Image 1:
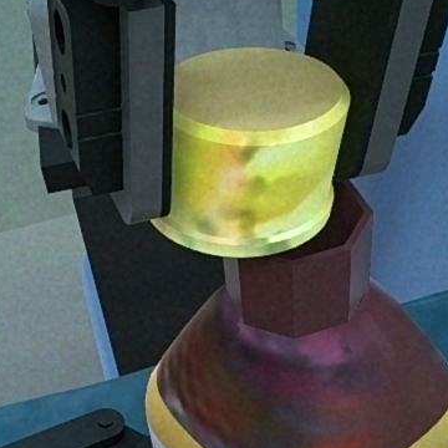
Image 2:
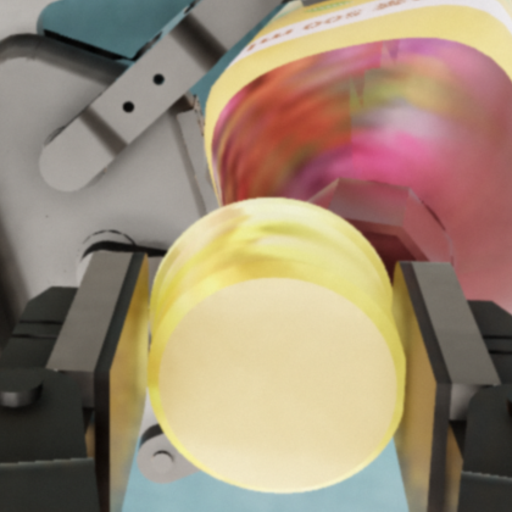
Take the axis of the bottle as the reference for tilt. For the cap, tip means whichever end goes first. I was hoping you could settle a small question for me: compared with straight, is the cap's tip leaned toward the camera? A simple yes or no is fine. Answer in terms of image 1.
Yes
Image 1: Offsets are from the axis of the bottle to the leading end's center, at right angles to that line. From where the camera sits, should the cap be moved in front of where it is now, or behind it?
behind
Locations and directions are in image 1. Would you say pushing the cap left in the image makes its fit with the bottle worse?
Yes
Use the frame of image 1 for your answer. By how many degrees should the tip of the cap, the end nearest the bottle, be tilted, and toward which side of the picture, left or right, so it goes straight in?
9° to the right
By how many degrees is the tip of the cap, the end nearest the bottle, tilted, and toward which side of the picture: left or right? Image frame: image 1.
9° to the left
